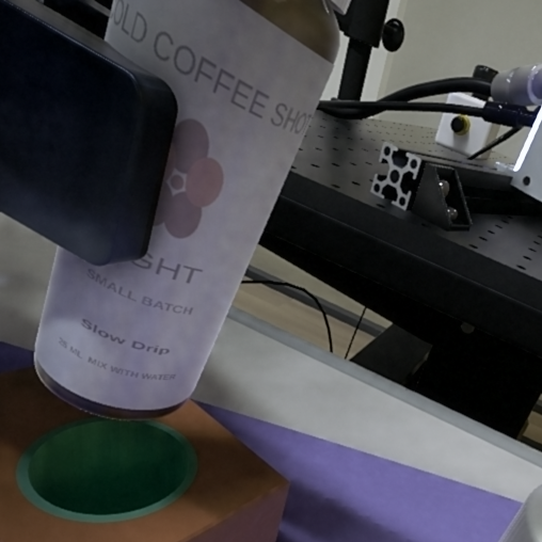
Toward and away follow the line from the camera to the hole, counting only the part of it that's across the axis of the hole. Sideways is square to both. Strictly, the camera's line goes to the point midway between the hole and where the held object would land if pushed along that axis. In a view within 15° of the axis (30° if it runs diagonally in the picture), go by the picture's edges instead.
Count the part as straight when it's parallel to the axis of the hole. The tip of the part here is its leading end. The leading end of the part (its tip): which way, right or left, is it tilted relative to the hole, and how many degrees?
Left, 13°
